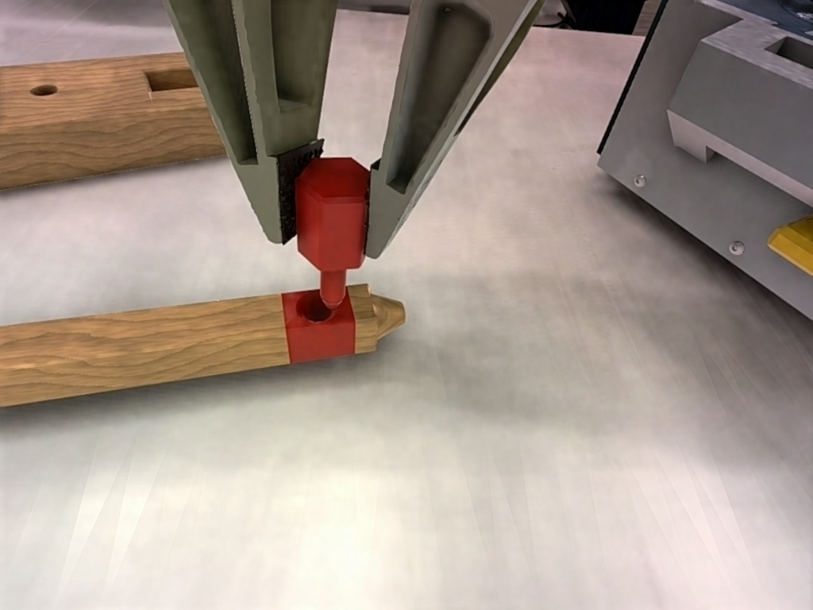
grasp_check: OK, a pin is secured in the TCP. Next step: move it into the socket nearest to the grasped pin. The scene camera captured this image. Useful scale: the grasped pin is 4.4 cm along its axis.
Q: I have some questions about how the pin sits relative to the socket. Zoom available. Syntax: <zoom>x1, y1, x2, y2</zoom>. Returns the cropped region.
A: <zoom>260, 210, 410, 360</zoom>
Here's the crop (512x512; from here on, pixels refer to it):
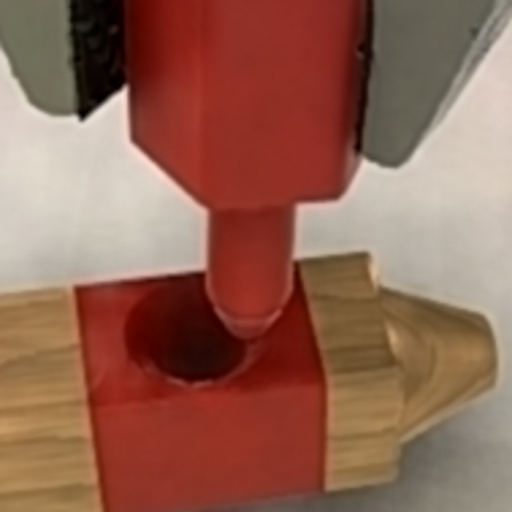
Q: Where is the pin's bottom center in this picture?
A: (247,327)
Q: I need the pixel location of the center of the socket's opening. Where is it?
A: (197,329)
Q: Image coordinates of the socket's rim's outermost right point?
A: (264,326)
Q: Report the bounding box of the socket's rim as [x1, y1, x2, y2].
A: [130, 283, 264, 379]
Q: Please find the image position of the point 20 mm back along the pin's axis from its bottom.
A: (254,154)
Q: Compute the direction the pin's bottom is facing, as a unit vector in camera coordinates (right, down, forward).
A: [-0.14, 0.65, 0.74]
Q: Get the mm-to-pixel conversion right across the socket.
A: 11.7
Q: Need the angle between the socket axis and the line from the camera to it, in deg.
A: 43
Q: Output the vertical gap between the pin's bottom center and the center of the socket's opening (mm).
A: 3.3
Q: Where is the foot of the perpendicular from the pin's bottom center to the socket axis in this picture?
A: (195,304)
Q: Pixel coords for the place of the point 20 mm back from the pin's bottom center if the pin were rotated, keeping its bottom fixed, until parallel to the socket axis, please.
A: (241,148)
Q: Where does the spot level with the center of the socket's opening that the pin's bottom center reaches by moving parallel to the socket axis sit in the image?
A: (247,352)
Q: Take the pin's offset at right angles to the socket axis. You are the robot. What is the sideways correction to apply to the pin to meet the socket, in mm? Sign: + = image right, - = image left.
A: -4.2 mm
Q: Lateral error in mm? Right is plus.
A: 4.2 mm
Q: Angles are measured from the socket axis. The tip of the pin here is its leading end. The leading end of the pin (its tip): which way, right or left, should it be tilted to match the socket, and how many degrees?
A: Right, 3°
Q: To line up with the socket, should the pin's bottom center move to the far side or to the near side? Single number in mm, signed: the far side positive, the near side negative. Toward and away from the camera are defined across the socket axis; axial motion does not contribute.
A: 3.0
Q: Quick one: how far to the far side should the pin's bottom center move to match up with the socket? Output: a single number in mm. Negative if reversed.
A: 3.0
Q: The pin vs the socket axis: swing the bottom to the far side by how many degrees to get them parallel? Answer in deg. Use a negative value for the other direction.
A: -2
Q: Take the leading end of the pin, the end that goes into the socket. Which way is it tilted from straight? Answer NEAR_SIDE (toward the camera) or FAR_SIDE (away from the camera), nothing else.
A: FAR_SIDE
